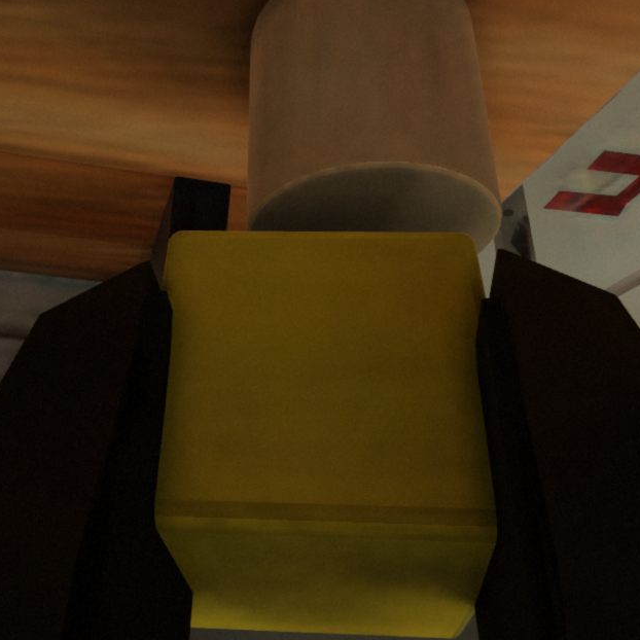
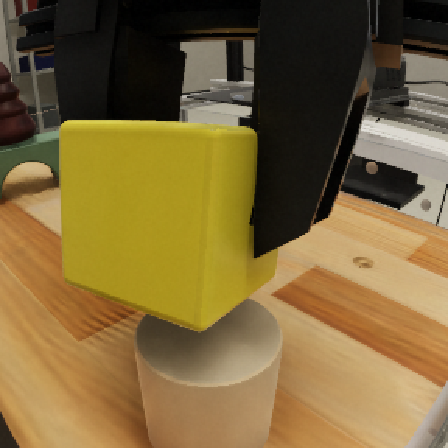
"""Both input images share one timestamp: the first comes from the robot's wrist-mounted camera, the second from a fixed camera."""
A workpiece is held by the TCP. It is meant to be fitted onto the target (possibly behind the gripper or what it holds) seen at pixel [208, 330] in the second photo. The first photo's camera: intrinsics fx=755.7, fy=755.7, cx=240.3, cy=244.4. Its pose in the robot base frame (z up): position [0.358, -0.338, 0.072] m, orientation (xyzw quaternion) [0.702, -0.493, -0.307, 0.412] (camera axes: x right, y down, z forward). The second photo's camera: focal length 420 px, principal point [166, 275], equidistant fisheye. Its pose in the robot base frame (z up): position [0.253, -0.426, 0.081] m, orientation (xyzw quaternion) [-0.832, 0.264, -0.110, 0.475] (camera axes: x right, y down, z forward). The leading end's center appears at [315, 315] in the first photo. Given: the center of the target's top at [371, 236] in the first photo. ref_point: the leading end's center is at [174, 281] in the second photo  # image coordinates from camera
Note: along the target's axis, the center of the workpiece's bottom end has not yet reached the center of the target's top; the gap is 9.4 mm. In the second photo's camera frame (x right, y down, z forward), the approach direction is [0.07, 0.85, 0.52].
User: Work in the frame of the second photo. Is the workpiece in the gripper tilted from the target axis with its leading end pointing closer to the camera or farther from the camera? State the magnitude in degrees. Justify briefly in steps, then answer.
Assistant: If it were straight, the workpiece would be seen about 57° from end-on
It's seen about 68° from end-on
Its tail end leans 68 - 57 = 11° farther from the camera, so its leading end points closer to the camera
Answer: 11 deg closer
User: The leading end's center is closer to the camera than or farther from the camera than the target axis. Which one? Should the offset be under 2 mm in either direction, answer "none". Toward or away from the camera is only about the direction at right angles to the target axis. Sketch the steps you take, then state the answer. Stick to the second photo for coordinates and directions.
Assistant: The second photo: leading end at [174, 281], target at [208, 330]
The first photo: leading end at [315, 315], target at [371, 236]
Let g be the gap along the axis, d the offset away from the second photo's camera, and s the offset to the right in the second photo
s ≈ -5.9 mm
In the second photo it looks 9.0 mm out along the axis: 0.77 g + 0.63 d + 0.03 s = 9.0
In the first photo it looks 8.2 mm out along the axis: 0.88 g - 0.43 d - 0.21 s = 8.2
Solving: g = 9.4 mm, d = 3.1 mm
Answer: farther
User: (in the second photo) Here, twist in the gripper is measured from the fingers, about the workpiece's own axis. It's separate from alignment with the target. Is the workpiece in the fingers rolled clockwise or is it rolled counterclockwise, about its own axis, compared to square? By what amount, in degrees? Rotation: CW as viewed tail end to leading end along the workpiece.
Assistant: 5 deg clockwise
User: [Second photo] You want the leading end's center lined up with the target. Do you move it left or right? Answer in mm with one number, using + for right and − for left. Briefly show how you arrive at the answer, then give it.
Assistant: Leading end at [174, 281], target at [208, 330]
Gap along the axis ≈ 9.4 mm
Pushed straight on, it lands at [177, 322]
Its miss has a component of 30.6 px left
Scale that way ≈ 5.15 px/mm
Offset = 30.6 / 5.15 = 5.9 mm
Answer: 5.9
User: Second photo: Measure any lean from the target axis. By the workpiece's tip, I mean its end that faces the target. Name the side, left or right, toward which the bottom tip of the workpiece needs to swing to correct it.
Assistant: right
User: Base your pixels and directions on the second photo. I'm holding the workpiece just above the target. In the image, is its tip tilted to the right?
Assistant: No
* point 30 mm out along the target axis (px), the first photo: [389, 510]
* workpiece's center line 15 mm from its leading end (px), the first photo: [317, 441]
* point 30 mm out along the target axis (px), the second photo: [204, 179]
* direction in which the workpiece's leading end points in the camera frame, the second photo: [-0.04, 0.93, 0.36]
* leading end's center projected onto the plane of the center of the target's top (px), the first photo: [313, 240]
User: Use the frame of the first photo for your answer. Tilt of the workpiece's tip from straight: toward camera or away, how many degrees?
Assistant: Away, 12°
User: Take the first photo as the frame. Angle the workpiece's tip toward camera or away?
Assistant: toward
